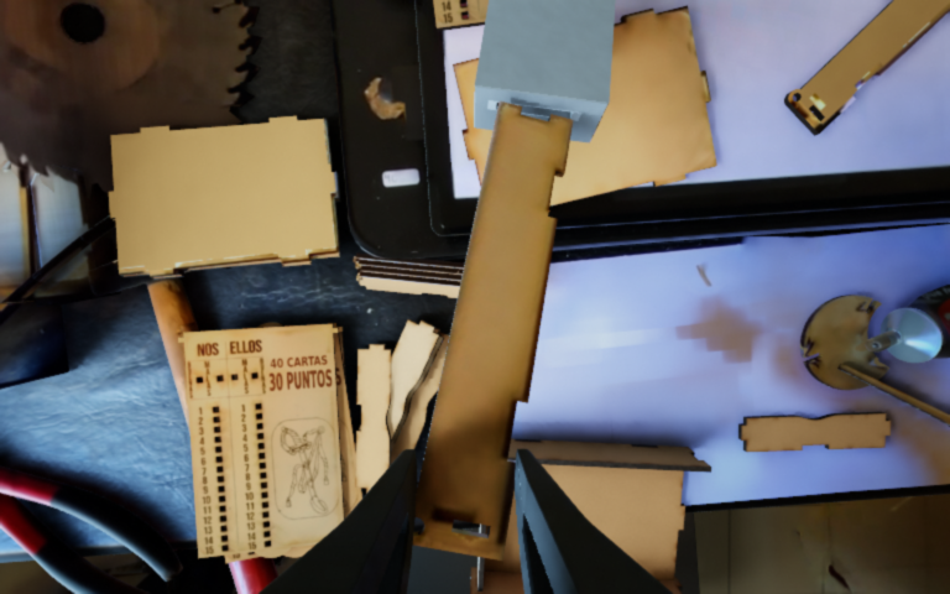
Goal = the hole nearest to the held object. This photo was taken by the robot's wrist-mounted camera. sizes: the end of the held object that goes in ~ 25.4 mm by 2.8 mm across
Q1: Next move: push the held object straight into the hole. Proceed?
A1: Not yet. Tilt the held object's back end 3.4° right, pivoting on its leading end. Roll it 5.7° counterclockwise, as seen from its back end. Shift the held object 0.7 mm left and 3.4 mm to the far side. Then guide it straight in.
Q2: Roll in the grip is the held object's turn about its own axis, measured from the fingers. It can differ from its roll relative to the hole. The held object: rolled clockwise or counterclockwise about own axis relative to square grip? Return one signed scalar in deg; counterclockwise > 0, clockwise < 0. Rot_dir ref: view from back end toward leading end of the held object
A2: -5.2
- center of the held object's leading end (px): (535, 112)
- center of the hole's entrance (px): (533, 110)
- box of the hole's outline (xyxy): [496, 102, 572, 119]
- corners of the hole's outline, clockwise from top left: (496, 102), (572, 112), (570, 119), (496, 109)
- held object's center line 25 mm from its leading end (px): (523, 179)
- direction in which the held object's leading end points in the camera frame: [0.19, -0.96, 0.22]
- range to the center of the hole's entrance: 14.9 cm
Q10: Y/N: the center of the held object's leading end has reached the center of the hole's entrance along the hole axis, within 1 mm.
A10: no
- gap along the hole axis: 3.8 mm
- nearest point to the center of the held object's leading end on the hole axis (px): (532, 120)
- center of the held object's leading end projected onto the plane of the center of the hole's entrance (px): (536, 103)
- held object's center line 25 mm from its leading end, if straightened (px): (527, 179)
